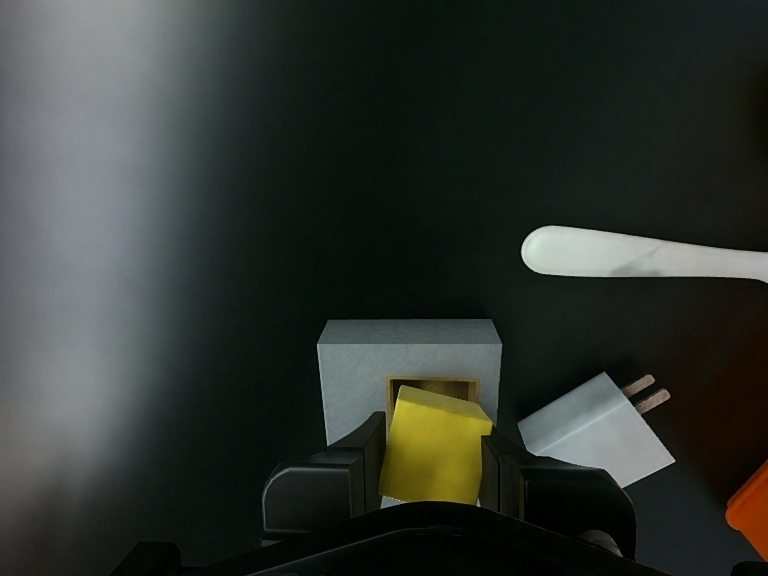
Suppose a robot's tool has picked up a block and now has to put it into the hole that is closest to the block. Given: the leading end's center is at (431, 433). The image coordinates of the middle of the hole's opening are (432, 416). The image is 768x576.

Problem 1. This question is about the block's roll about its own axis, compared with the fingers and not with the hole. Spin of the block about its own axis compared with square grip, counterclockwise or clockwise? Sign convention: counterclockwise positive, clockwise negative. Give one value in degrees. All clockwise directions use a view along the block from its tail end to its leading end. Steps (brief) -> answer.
Across its leading end, its midline runs from (392, 423) to (471, 443)
Square in the fingers, that would run from (391, 432) to (472, 434)
So it's rolled about 13° clockwise
=> -13
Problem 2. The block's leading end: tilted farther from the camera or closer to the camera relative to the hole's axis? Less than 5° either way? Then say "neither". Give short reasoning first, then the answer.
Leading end at (431, 433)
30 mm back along its center line: (434, 456)
If it were straight, that would be at (435, 489)
The difference has a component of 27.3 px closer to the camera
At about 2.17 px/mm, that's 27.3 / 2.17 = 12.6 mm
Its tail end leans asin(12.6 / 30) = 25° that way, so its leading end points farther from the camera
=> Farther
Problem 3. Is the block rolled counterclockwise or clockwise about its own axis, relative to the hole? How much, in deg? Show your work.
Across its leading end, its midline runs from (392, 423) to (471, 443)
Matched to the hole, that would run from (391, 432) to (472, 434)
So it's rolled about 12° clockwise
=> 12° clockwise
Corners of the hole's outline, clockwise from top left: (389, 379), (476, 379), (473, 451), (391, 450)
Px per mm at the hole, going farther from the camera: 1.8
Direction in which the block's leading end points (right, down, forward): [0.08, 0.08, 0.99]
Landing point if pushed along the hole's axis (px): (430, 416)
